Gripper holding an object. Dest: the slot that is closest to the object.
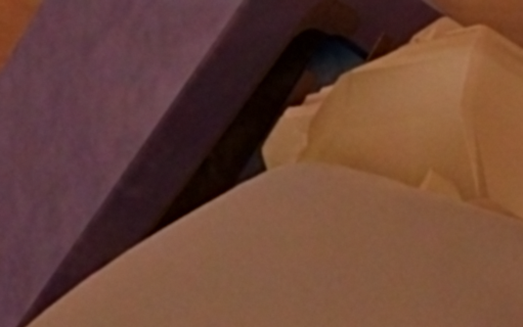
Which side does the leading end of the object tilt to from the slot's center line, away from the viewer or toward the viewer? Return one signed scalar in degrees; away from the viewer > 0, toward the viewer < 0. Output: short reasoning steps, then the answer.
If it were straight, the object would be seen about 68° from end-on
It's seen about 70° from end-on
Its back end leans 70 - 68 = 2° away from the viewer, so its leading end points toward the viewer
Answer: -2
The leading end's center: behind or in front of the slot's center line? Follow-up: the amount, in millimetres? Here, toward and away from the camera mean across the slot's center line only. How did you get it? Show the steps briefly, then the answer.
Leading end at (248, 173), slot at (224, 169)
Gap along the axis ≈ 8.5 mm
Pushed straight in, it lands at (225, 150)
Its miss has a component of 13.1 px toward the viewer
Scale that way ≈ 1.7 px/mm
Offset = 13.1 / 1.7 = 7.7 mm
Answer: In front, 7.7 mm
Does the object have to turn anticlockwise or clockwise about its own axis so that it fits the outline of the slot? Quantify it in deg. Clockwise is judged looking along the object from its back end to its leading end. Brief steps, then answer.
Across its leading end, its midline runs from (172, 298) to (332, 33)
Matched to the slot, that would run from (174, 298) to (331, 33)
So it's rolled about 1° clockwise
Answer: Anticlockwise, 1°
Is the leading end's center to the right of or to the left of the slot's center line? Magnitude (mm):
Right, 3.5 mm
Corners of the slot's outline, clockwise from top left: (303, 23), (345, 40), (161, 283), (105, 295)
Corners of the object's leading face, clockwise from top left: (320, 29), (343, 37), (188, 293), (155, 304)
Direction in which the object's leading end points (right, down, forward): [-0.79, -0.59, 0.18]
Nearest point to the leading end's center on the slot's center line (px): (246, 192)
